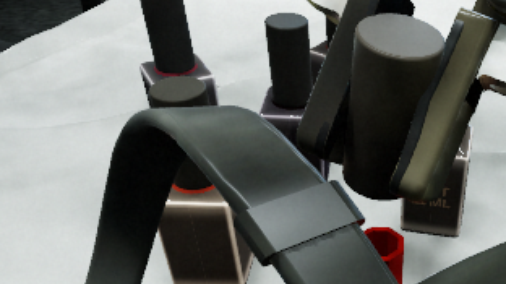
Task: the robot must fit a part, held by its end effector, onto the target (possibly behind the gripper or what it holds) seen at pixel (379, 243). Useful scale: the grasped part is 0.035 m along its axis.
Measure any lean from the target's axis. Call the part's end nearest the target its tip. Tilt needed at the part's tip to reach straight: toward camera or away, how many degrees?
Toward, 5°
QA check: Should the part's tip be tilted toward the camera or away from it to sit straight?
The tip should be tilted 5° toward the camera.
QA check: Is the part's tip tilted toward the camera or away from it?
The tip is tilted 5° away from the camera.
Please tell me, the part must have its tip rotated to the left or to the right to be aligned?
To the right.
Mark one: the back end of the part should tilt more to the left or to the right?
left
